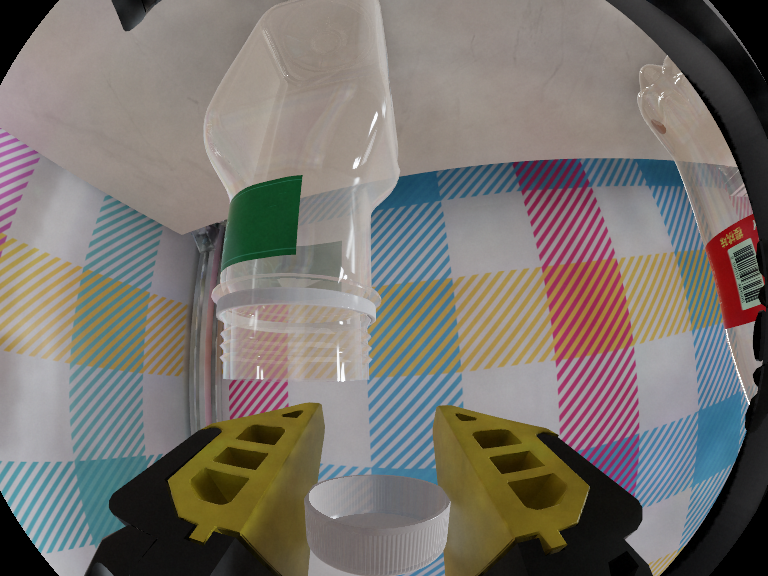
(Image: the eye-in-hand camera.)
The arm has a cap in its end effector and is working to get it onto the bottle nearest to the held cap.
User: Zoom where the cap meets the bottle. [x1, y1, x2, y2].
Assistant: [190, 156, 610, 576]
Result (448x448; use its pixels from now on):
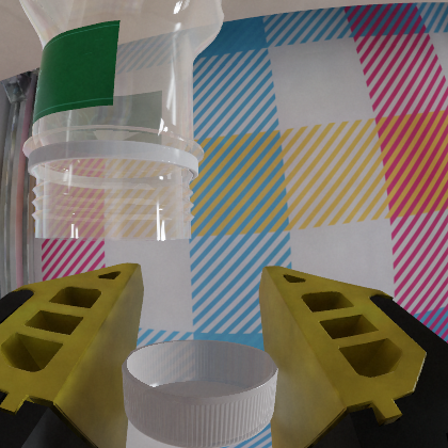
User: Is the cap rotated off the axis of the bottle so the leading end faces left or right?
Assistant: Right
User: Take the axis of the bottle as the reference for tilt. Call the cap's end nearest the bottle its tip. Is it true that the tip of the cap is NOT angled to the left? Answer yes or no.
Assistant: yes
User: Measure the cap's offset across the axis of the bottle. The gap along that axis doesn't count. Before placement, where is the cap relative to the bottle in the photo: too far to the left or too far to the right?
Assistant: It's too far to the right.
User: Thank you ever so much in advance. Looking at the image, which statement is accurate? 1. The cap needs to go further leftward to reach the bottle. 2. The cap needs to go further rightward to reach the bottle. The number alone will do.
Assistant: 1
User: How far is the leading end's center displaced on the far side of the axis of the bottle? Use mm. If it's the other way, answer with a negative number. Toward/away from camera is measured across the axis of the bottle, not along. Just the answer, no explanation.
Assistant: 8.0
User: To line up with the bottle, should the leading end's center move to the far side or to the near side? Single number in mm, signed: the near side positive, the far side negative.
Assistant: 8.0
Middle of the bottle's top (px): [113, 239]
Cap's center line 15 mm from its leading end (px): [199, 408]
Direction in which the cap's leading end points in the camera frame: [0.02, -0.96, 0.29]
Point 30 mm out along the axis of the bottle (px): [121, 362]
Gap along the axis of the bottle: 34.4 mm
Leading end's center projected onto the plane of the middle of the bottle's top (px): [193, 237]
